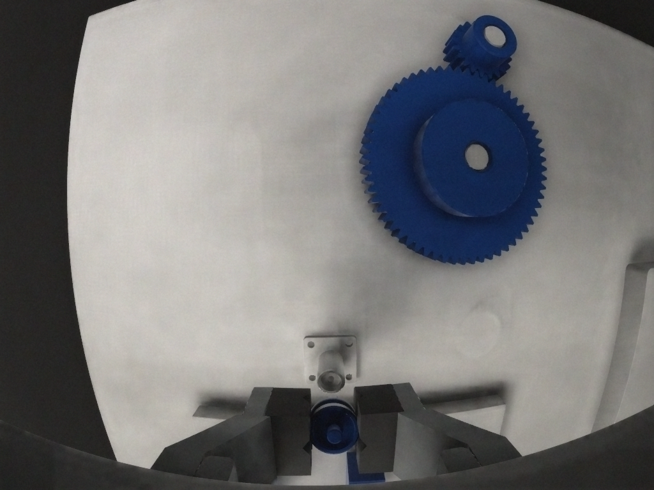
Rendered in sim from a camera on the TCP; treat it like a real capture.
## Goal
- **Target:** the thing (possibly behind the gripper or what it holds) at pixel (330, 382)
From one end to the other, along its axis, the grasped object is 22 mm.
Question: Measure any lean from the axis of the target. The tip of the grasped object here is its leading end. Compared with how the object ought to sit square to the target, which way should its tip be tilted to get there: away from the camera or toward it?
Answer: Toward it

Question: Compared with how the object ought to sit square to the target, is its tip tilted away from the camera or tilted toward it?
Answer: Away from the camera

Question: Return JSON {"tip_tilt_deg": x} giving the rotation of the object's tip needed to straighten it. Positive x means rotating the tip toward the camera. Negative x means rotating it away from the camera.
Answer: {"tip_tilt_deg": 25}

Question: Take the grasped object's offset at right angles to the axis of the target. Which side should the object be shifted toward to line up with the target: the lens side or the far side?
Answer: the lens side

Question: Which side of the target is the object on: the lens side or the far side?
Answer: the far side

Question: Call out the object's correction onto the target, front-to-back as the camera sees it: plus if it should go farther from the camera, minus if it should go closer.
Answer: -9 mm
